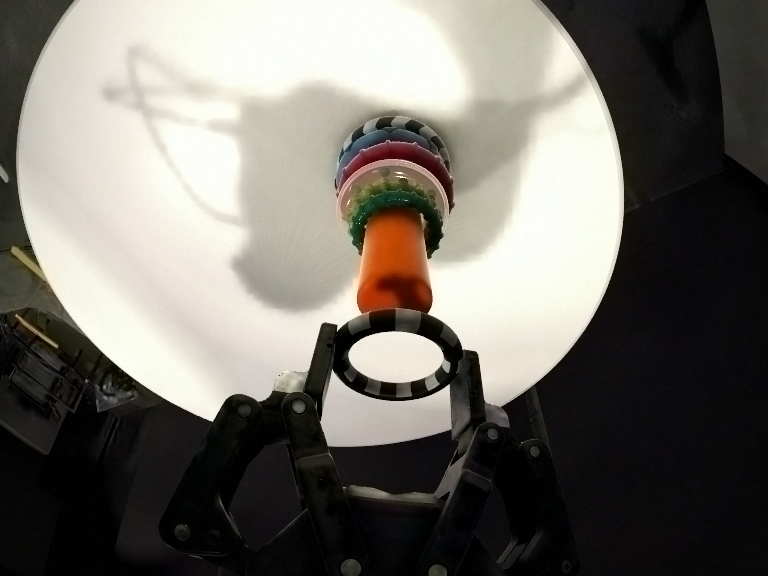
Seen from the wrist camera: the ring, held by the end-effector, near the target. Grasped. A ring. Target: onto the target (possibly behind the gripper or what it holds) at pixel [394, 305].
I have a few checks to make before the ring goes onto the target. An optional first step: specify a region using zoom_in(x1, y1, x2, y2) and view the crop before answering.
zoom_in(270, 230, 470, 430)
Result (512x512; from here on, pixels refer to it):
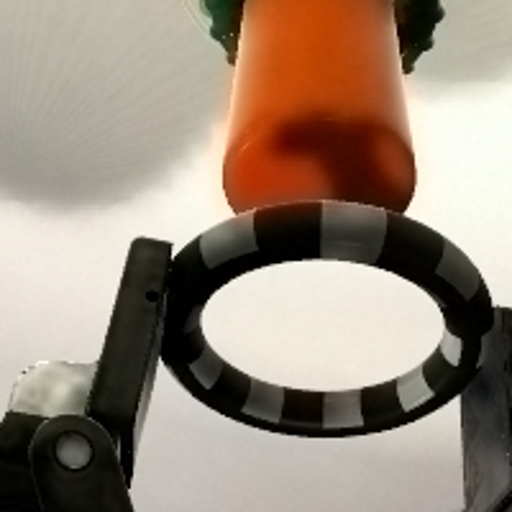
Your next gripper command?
It's lined up and straight, so guide it straight on.
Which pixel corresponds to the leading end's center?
[322, 312]
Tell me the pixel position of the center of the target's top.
[319, 192]
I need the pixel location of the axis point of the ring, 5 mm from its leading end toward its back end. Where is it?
[322, 334]
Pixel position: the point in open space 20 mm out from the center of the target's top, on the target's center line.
[319, 265]
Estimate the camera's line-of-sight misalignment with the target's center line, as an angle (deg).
44
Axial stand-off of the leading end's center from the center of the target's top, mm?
32.8 mm
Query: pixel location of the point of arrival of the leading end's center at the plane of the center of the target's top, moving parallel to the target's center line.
[322, 185]
